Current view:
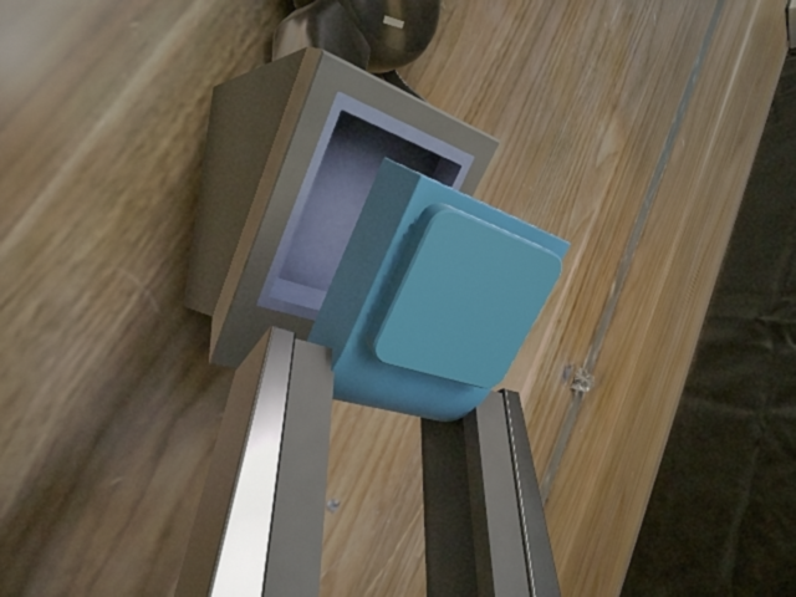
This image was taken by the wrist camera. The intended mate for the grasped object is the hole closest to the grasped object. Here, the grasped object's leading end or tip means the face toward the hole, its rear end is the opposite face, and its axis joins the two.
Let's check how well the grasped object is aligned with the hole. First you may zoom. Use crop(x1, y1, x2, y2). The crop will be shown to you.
crop(120, 20, 580, 480)
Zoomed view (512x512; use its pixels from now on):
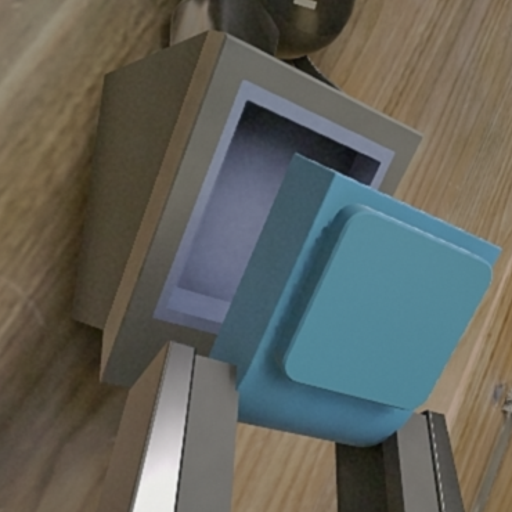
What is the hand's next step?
Swing the grasped object's rear end 2.2° to the left and 3.8° toward the bottom of the picture, pivoting on its leading end. Shift the grasped object 1 mm to the left and 3 mm toward the top of the picture. Then slide it straight in.
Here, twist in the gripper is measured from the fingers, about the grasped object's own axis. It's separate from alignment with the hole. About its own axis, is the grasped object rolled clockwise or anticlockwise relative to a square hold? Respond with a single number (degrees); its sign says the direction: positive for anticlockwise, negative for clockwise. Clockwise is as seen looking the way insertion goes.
0.7
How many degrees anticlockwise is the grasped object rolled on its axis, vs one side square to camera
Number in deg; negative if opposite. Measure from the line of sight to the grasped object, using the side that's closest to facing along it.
27.9
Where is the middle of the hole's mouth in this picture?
(273, 235)
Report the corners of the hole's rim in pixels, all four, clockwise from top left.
(246, 99), (381, 162), (293, 342), (166, 308)
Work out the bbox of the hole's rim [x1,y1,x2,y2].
[166, 99, 381, 342]
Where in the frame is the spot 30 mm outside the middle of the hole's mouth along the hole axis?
(309, 290)
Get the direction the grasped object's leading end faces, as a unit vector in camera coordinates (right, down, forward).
[-0.32, -0.39, 0.87]
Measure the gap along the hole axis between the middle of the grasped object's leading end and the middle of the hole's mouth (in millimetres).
31
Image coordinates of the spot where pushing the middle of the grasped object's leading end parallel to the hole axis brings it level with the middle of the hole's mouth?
(278, 247)
